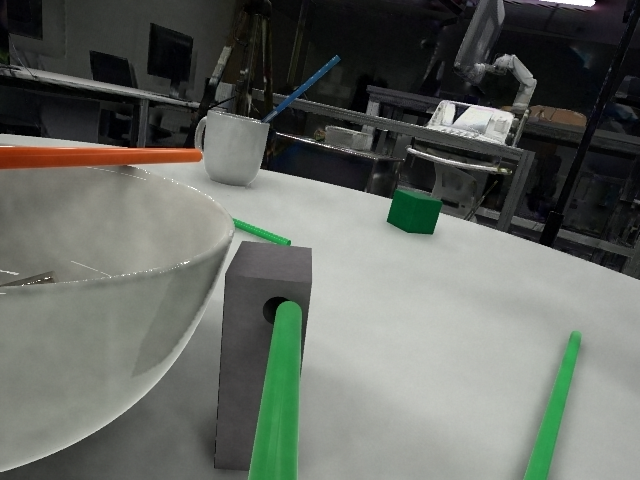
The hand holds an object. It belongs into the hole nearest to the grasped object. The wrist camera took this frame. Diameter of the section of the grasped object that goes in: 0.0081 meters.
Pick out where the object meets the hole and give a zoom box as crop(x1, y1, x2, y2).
crop(230, 260, 330, 360)
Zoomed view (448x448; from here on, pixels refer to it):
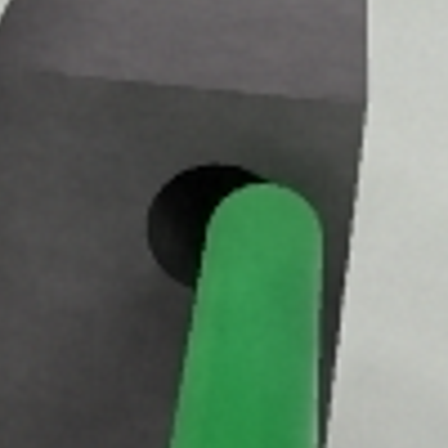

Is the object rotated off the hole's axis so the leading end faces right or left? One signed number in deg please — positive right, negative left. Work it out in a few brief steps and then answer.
Leading end at (264, 237)
20 mm back along its center line: (251, 373)
If it were straight, that would be at (248, 387)
The difference has a component of 1.2 px right
At about 16.54 px/mm, that's 1.2 / 16.54 = 0.1 mm
Its rear end leans asin(0.1 / 20) = 0° that way
=> 0

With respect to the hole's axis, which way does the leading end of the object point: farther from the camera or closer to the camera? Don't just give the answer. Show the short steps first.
Leading end at (264, 237)
20 mm back along its center line: (251, 373)
If it were straight, that would be at (248, 387)
The difference has a component of 13.9 px closer to the camera
At about 14.63 px/mm, that's 13.9 / 14.63 = 1.0 mm
Its rear end leans asin(1.0 / 20) = 3° that way, so its leading end points farther from the camera
=> farther

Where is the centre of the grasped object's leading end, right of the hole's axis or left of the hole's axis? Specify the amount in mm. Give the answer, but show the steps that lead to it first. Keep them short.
Leading end at (264, 237), hole at (218, 229)
Gap along the axis ≈ 0.5 mm
Pushed straight in, it lands at (264, 233)
Its miss has a component of 46.6 px right
Scale that way ≈ 14.13 px/mm
Offset = 46.6 / 14.13 = 3.3 mm
=> right, 3.3 mm
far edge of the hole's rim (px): (210, 293)
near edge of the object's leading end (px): (271, 184)
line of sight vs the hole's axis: 27 deg
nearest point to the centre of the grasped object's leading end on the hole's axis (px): (217, 233)
